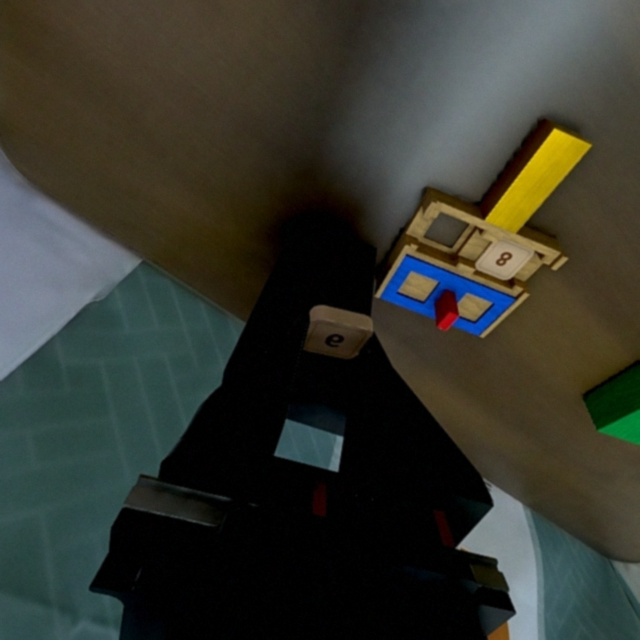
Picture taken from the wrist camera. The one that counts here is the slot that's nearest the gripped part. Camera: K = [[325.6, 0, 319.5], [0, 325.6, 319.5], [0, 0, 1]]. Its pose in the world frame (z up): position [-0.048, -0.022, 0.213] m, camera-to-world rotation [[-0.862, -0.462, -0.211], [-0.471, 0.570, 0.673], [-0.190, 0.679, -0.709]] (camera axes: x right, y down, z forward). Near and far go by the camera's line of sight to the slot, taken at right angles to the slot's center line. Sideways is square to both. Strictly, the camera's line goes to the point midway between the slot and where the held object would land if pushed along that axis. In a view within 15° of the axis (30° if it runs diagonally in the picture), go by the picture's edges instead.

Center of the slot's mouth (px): (326, 355)
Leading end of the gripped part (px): (325, 348)
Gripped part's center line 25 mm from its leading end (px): (343, 320)
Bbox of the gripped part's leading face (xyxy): [300, 336, 349, 360]
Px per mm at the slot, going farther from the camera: 1.6
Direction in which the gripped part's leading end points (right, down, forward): [-0.28, 0.54, 0.79]
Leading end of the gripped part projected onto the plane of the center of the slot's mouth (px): (324, 350)
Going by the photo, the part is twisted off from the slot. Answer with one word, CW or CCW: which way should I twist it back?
CW
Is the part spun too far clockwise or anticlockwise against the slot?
anticlockwise
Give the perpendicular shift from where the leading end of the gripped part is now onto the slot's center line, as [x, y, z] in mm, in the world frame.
[-1.4, -0.3, 2.3]
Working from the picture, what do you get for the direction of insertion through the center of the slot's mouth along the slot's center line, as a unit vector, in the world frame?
[-0.19, 0.98, 0.00]
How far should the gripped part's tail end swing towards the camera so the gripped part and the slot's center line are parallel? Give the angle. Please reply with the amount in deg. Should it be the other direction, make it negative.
-8
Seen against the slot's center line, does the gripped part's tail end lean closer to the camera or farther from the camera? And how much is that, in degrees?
Closer, 8°
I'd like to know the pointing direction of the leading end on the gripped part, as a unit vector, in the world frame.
[-0.18, 0.97, -0.14]
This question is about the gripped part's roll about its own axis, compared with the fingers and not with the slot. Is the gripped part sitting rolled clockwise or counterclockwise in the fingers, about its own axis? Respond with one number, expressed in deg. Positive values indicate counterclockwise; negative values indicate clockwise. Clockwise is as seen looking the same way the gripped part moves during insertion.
6
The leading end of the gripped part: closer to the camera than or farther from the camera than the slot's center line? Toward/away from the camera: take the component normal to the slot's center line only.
Farther
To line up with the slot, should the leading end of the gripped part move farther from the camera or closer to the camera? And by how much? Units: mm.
Closer, 2.0 mm
